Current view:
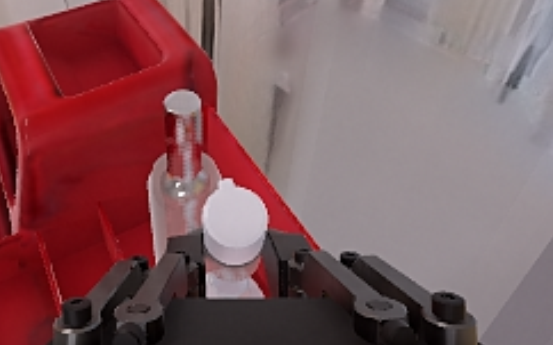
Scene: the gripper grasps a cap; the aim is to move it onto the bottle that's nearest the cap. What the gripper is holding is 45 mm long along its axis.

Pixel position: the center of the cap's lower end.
[231, 252]
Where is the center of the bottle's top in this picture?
[229, 277]
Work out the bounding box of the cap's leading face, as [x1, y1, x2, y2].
[202, 223, 260, 282]
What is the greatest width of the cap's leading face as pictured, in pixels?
60 px
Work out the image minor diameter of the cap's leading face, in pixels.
57 px
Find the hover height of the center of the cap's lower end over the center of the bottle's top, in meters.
0.025 m
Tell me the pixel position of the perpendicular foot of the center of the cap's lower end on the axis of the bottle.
[230, 247]
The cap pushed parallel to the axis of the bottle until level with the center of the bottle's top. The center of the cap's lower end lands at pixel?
[229, 282]
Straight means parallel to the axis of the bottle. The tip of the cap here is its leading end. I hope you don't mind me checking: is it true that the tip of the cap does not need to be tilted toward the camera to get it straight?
No
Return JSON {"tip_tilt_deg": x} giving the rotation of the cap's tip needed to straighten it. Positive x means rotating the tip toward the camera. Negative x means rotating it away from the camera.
{"tip_tilt_deg": 15}
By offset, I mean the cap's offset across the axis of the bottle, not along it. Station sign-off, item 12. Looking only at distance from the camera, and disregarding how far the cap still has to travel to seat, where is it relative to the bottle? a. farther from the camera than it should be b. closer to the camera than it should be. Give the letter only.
b
